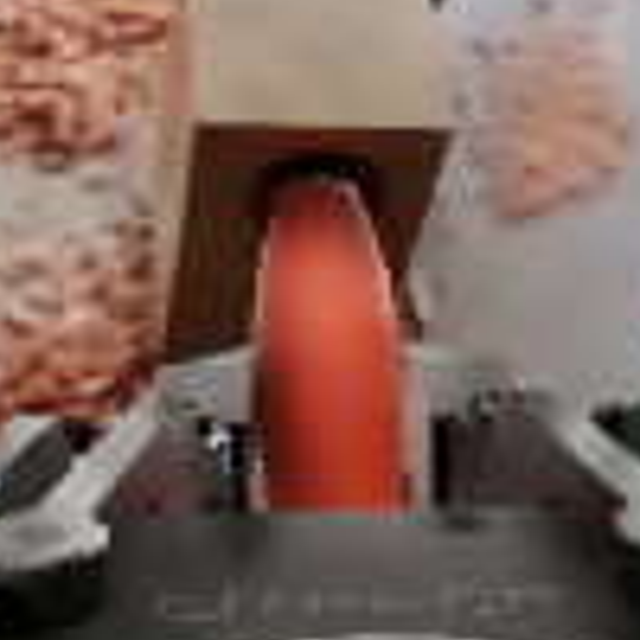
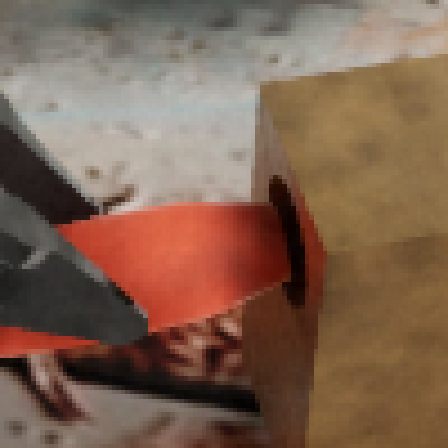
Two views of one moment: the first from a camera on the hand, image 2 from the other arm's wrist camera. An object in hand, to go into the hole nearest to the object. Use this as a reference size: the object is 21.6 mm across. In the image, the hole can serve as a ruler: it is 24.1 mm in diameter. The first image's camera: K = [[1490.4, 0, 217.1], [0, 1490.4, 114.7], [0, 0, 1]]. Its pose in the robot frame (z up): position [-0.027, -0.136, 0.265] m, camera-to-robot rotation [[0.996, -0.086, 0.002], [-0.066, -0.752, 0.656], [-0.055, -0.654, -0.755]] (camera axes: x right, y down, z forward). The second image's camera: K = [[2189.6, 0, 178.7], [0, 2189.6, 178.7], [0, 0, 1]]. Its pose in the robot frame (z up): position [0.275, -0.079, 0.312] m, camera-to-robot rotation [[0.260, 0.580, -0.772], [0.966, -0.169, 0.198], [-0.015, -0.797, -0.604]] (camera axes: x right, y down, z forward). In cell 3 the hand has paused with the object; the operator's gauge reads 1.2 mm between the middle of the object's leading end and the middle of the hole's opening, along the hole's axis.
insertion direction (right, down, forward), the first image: [-0.06, -0.75, 0.66]
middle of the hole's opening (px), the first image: (316, 196)
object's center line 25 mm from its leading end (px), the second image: (141, 270)
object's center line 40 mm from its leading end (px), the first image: (329, 428)
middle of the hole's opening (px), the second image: (286, 241)
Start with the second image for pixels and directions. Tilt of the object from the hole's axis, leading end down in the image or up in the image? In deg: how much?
up, 2 deg
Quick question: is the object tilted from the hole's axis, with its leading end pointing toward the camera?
yes
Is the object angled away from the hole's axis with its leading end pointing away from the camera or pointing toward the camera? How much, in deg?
toward, 6 deg
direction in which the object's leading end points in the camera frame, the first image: [-0.01, -0.81, 0.58]
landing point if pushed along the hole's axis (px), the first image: (316, 195)
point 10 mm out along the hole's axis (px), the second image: (231, 251)
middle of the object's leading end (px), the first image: (317, 201)
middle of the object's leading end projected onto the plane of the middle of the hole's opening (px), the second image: (286, 240)
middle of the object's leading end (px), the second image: (280, 241)
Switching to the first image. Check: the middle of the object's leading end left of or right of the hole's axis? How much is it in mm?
right, 0.1 mm
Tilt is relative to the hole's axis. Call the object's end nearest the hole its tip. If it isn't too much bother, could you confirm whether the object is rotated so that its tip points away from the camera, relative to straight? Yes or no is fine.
No
